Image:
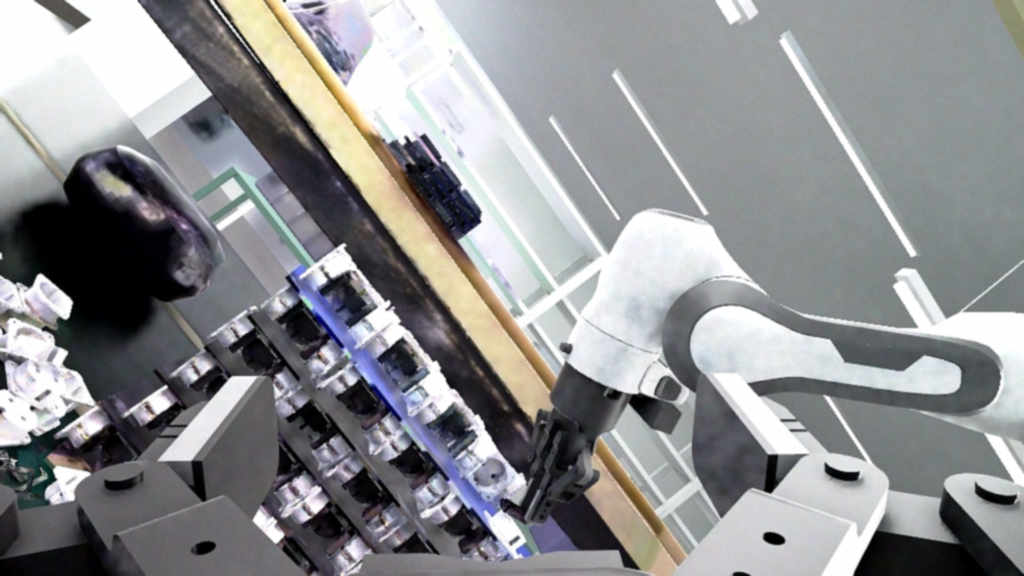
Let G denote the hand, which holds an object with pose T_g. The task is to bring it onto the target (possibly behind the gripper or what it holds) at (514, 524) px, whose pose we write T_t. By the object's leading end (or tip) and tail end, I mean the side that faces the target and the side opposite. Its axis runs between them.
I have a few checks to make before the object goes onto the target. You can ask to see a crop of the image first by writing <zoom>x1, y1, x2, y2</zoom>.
<zoom>450, 460, 550, 560</zoom>
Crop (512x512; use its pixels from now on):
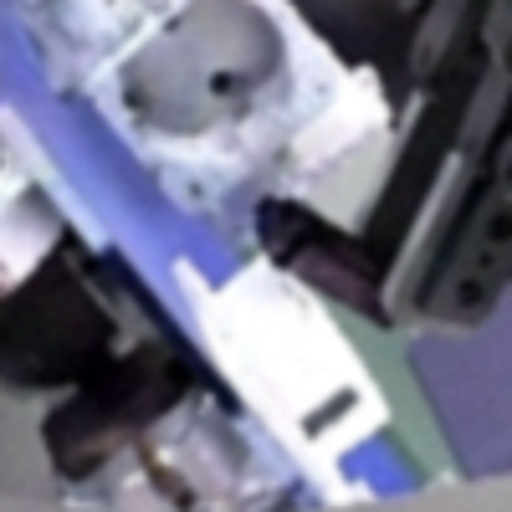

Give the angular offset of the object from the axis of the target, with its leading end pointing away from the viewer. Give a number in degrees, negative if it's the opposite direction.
+14

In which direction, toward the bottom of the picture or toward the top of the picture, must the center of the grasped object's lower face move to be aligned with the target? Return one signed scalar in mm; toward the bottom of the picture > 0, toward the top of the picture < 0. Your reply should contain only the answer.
+10.3

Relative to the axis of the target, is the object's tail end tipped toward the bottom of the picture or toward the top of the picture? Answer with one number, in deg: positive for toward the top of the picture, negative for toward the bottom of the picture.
+13

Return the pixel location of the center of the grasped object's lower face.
(320, 273)

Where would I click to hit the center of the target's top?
(328, 332)

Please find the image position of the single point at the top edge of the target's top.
(268, 248)

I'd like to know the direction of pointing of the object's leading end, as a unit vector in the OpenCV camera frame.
[-0.60, 0.79, 0.09]

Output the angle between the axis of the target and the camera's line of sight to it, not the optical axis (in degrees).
85 deg

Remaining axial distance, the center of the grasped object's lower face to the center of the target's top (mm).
6.3 mm

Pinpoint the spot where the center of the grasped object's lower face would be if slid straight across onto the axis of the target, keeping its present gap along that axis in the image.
(353, 313)

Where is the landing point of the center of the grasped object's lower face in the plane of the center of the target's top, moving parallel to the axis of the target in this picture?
(296, 292)
